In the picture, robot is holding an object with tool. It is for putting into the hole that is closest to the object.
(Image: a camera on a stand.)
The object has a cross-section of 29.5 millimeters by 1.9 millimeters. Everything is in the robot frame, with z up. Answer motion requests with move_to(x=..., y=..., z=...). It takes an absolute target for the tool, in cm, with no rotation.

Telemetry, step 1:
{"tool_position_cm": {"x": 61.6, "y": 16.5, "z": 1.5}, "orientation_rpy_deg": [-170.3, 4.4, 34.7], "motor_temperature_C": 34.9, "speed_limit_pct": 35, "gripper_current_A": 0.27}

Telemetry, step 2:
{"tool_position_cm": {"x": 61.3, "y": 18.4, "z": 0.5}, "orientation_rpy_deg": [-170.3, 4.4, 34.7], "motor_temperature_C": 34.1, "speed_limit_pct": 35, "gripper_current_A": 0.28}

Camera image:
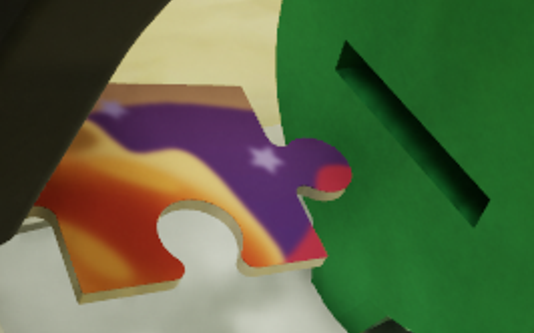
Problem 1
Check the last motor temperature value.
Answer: 34.1 C
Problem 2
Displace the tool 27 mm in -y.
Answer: move_to(x=61.3, y=15.7, z=0.5)
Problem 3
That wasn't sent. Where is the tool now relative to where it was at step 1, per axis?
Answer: {"x": -0.3, "y": 1.9, "z": -1.0}
